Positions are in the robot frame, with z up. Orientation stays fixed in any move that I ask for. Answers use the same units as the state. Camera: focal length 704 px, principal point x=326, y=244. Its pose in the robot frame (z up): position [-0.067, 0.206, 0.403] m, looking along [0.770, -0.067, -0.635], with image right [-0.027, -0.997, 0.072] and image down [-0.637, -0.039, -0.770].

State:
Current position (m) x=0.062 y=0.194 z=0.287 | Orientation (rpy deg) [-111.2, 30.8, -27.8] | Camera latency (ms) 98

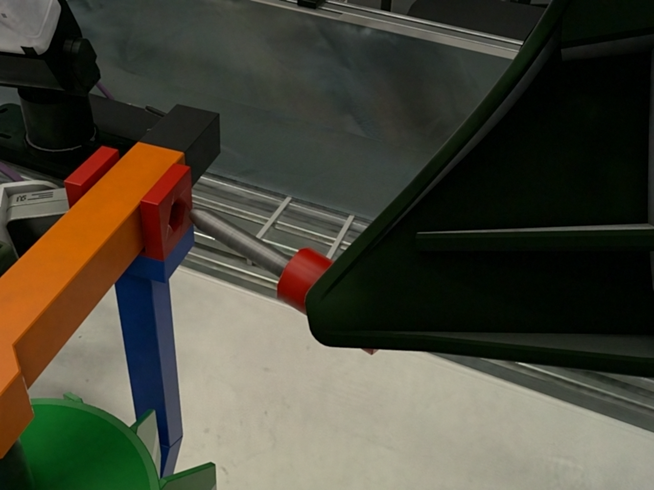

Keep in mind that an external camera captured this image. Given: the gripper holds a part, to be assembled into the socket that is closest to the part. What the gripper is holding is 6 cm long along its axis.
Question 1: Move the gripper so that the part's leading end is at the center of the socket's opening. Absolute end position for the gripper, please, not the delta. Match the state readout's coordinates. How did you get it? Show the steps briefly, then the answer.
Now at x=0.062 y=0.194 z=0.287
Move by x=-0.004 y=0.003 z=0.002
x: 0.062 - 0.004 = 0.058
y: 0.194 + 0.003 = 0.197
z: 0.287 + 0.002 = 0.289
=> x=0.058 y=0.197 z=0.289
